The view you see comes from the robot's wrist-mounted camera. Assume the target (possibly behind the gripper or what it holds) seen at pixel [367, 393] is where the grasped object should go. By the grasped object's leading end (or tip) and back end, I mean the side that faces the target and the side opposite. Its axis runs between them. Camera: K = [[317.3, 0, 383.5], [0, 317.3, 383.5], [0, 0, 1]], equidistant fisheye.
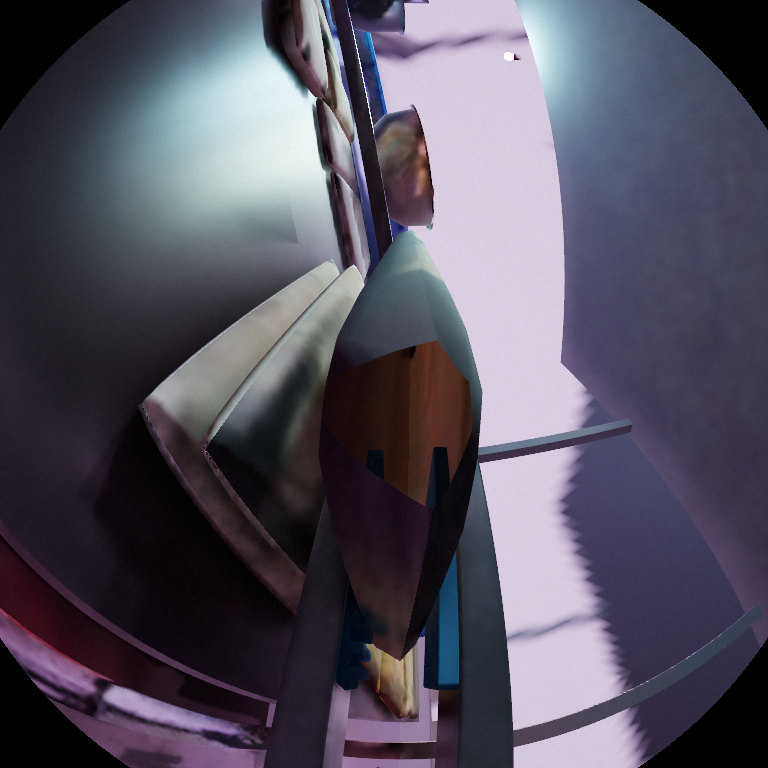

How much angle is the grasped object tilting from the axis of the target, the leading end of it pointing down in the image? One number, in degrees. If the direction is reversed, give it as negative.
-8.8

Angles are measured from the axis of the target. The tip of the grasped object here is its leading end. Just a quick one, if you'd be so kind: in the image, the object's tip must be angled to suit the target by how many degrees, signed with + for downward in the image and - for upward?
+8.8°

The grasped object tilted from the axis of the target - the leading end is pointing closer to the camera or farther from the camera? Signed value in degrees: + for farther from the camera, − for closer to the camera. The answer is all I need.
-1.2

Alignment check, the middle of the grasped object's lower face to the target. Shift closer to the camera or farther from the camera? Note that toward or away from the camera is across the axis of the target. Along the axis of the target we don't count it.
farther

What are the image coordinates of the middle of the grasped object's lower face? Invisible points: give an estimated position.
(386, 361)

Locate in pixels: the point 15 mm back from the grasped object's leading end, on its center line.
(427, 362)

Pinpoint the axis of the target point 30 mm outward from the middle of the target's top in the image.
(438, 384)

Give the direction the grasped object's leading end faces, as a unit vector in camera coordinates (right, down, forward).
[-1.00, -0.02, 0.07]

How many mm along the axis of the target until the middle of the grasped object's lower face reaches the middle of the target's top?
11 mm

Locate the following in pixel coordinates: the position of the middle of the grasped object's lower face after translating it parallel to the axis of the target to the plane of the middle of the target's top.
(356, 365)

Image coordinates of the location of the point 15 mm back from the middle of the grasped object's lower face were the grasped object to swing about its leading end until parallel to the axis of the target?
(427, 355)
